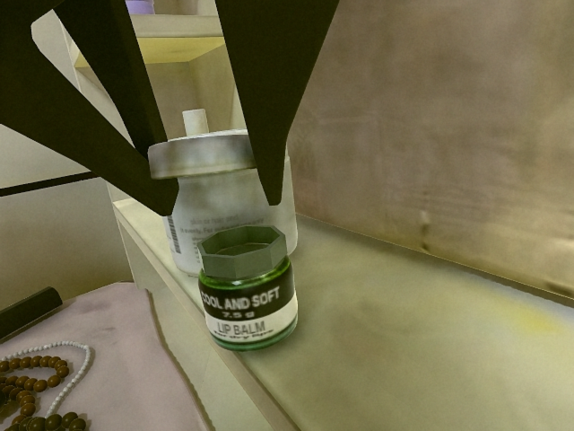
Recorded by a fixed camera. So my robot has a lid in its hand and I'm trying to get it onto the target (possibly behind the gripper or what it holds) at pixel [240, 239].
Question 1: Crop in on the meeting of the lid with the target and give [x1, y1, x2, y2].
[160, 80, 360, 280]
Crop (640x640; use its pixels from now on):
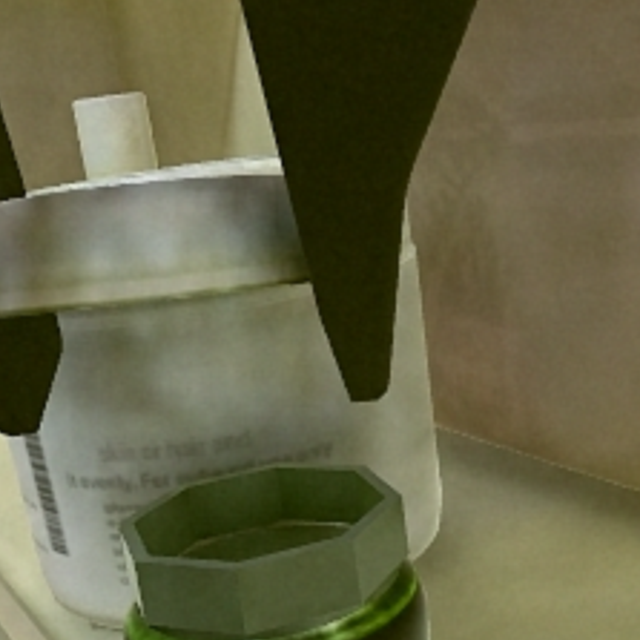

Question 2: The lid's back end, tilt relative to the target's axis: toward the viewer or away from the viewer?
Away

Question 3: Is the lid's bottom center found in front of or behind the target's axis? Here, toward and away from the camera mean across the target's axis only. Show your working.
Bottom at (163, 299), target at (258, 509)
Gap along the axis ≈ 21.1 mm
Pushed straight on, it lands at (202, 514)
Its miss has a component of 5.7 px away from the viewer
Scale that way ≈ 3.57 px/mm
Offset = 5.7 / 3.57 = 1.6 mm
Final answer: Behind

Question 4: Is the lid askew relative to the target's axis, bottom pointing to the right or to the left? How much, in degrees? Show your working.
Bottom at (163, 299)
10 mm back along its center line: (148, 187)
If it were straight, that would be at (143, 187)
The difference has a component of 4.1 px to the right
At about 11.46 px/mm, that's 4.1 / 11.46 = 0.4 mm
Its back end leans asin(0.4 / 10) = 2° that way, so its bottom points to the left
Final answer: 2 degrees left
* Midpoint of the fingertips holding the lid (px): (201, 374)
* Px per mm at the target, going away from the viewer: 3.6
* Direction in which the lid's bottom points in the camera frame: [0.11, 0.98, 0.14]
